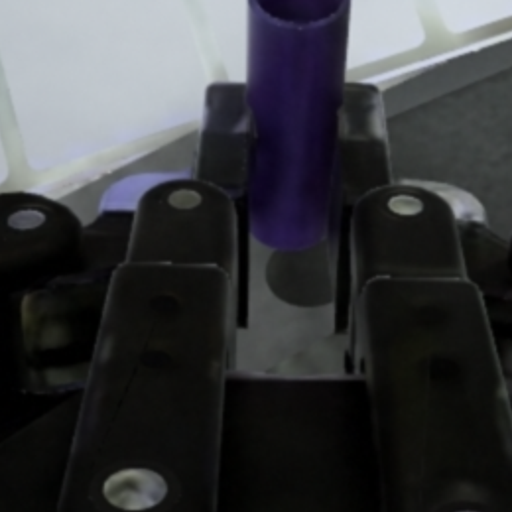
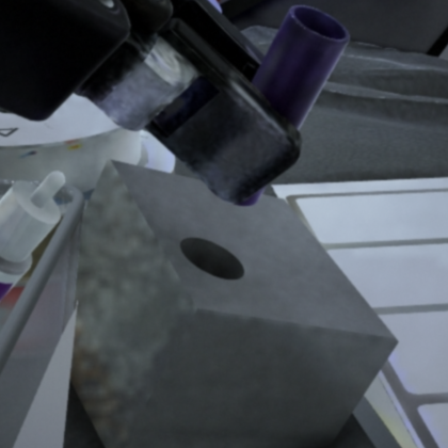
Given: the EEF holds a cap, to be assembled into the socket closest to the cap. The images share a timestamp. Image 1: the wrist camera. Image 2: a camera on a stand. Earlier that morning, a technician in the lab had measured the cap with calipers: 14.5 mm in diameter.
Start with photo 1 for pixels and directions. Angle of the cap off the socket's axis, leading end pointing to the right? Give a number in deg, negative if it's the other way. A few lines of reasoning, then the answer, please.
Leading end at (288, 218)
30 mm back along its center line: (295, 79)
If it were straight, that would be at (258, 80)
The difference has a component of 35.8 px to the right
At about 6.93 px/mm, that's 35.8 / 6.93 = 5.2 mm
Its tail end leans asin(5.2 / 30) = 10° that way, so its leading end points to the left
Answer: -10
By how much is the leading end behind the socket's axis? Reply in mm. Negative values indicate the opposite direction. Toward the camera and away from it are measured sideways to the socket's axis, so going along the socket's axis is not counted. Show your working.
Photo 1: leading end at (288, 218), socket at (312, 268)
Photo 2: leading end at (230, 186), socket at (212, 258)
Let g be the gap along the axis, d the offset away from photo 1's camera, and s the offset to the right in photo 1
s ≈ -2.3 mm
In photo 1 it looks 8.9 mm out along the axis: 0.64 g + 0.77 d + 0.01 s = 8.9
In photo 2 it looks 16.9 mm out along the axis: 0.91 g + 0.11 d - 0.41 s = 16.9
Solving: g = 17.9 mm, d = -3.3 mm
Answer: -3.3
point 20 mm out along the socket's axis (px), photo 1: (297, 191)
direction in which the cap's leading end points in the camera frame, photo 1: [-0.03, 0.64, 0.76]
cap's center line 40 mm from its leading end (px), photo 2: (309, 43)
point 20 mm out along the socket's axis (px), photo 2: (248, 189)
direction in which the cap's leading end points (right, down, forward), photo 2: [-0.37, 0.73, 0.57]
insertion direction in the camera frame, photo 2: [-0.40, 0.82, 0.42]
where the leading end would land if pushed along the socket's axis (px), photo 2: (198, 248)
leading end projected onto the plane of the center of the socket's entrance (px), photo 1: (303, 286)
